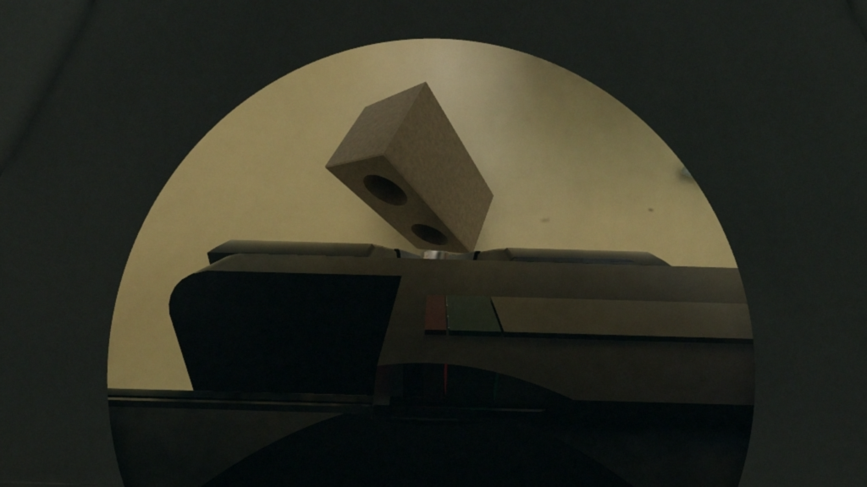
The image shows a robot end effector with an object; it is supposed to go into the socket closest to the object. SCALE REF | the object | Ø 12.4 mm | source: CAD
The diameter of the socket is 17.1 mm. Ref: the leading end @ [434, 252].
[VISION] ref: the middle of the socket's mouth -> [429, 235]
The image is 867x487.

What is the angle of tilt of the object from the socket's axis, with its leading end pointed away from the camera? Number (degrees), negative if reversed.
-11
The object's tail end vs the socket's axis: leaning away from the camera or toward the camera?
Away
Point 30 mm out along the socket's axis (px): [400, 300]
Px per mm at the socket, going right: 2.3
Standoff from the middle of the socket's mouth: 0.71 cm
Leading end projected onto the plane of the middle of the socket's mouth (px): [441, 237]
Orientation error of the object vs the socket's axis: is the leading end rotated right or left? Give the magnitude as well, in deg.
Left, 22 degrees
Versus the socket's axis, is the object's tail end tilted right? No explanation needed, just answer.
Yes
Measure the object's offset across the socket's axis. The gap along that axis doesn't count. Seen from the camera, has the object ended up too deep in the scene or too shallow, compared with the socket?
Too shallow
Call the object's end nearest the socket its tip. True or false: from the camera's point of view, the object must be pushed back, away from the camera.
True
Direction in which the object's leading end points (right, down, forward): [0.02, -0.99, 0.16]
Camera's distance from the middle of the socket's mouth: 11.7 cm
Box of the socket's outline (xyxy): [411, 223, 448, 245]
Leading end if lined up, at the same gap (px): [423, 249]
